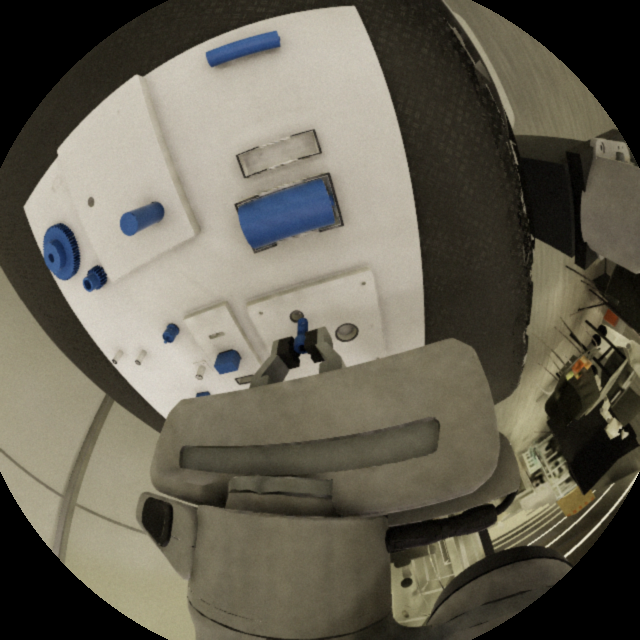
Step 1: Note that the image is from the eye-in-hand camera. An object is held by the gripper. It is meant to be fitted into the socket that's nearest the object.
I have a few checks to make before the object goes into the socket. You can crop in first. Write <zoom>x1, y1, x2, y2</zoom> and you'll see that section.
<zoom>250, 260, 350, 360</zoom>
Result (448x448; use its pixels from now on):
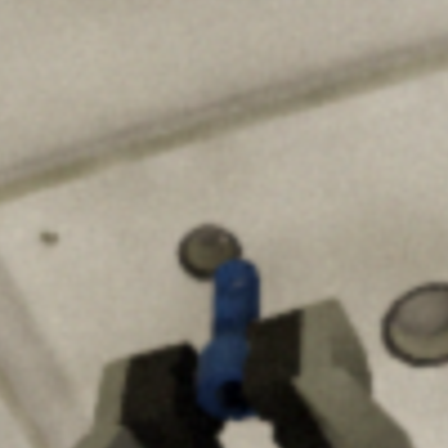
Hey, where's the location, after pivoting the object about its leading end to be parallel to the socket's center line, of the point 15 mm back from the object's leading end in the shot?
[238, 327]
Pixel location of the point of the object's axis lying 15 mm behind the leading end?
[236, 337]
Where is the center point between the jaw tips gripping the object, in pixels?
[237, 350]
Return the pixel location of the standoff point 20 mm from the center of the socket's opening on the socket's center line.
[209, 316]
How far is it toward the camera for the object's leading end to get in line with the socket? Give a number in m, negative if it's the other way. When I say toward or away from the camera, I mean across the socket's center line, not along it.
-0.0063
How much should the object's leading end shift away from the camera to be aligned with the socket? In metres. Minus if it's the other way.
0.0063
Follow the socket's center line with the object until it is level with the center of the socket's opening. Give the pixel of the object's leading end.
[234, 225]
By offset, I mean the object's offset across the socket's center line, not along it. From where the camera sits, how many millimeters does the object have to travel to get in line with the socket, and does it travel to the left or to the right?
4.8 mm, to the left
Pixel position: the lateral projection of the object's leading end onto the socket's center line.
[209, 305]
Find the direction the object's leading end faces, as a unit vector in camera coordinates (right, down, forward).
[-0.05, -0.68, 0.73]
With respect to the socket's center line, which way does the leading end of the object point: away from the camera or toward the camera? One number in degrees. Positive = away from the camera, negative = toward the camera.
-8
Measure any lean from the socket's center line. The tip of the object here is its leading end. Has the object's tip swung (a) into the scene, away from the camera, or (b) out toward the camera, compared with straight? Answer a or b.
b
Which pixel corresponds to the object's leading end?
[236, 275]
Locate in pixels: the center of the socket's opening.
[209, 253]
